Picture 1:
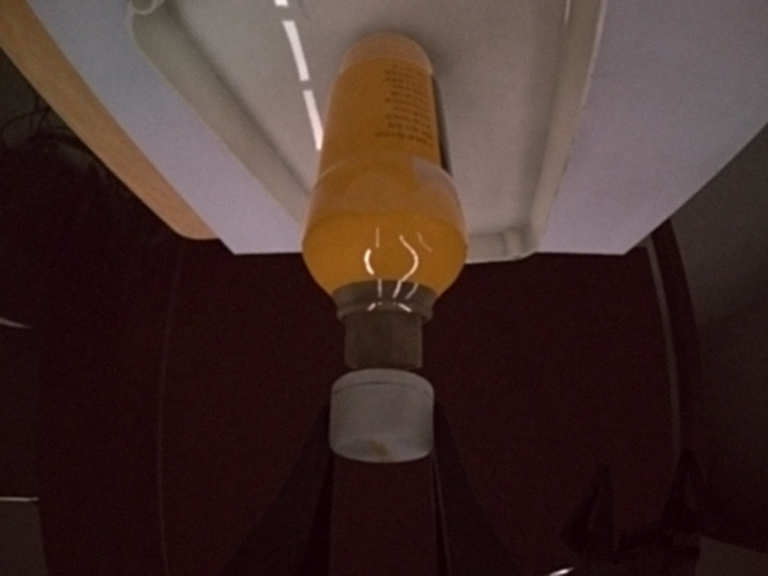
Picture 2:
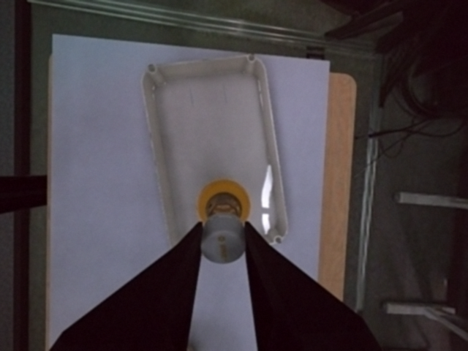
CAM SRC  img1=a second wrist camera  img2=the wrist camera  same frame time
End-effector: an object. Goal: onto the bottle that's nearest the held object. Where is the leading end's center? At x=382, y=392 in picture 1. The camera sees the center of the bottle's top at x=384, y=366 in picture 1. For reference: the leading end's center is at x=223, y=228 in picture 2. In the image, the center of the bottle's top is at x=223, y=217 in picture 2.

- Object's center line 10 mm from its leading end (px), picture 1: x=381, y=422
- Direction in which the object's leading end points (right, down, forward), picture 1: [0.02, -0.75, 0.66]
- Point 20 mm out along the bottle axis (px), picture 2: x=223, y=226
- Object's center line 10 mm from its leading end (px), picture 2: x=223, y=238
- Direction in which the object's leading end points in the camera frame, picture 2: [-0.05, -0.41, 0.91]
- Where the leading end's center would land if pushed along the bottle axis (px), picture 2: x=223, y=224
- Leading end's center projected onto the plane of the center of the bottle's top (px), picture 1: x=382, y=364
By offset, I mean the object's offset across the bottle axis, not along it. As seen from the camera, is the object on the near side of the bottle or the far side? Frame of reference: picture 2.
far
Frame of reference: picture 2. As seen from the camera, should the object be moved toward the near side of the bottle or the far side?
near
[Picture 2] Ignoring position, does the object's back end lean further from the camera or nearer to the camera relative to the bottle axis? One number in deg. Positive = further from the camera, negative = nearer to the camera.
+22
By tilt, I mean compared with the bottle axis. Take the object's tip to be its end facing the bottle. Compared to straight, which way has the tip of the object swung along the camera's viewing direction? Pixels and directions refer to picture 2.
Toward the camera
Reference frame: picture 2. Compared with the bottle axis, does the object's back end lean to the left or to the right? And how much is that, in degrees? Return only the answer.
1° left
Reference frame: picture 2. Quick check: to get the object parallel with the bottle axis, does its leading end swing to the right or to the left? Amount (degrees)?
1° left
